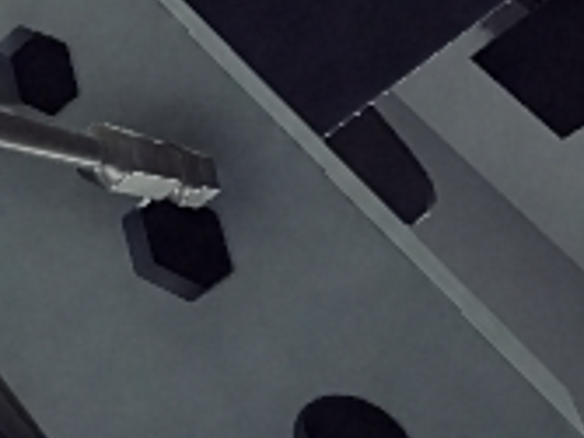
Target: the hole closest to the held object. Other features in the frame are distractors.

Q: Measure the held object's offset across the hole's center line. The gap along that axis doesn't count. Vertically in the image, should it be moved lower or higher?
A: Lower
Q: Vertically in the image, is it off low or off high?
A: High
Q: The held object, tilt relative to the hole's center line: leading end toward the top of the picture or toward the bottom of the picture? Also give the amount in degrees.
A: 8.6 degrees down
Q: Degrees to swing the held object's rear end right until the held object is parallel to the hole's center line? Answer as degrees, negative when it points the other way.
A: 10.3
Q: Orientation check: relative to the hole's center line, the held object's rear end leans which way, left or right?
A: left
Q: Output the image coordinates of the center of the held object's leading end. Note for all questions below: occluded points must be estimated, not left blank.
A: [193, 177]
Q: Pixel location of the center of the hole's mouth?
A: [175, 244]
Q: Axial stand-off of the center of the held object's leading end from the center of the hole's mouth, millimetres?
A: Unclear when looking along the axis: about 0 to 15 mm. A side view would settle it.
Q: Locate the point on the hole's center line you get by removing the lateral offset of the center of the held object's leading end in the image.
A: [170, 247]
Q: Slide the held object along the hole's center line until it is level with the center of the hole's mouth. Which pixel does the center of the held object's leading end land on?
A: [197, 176]
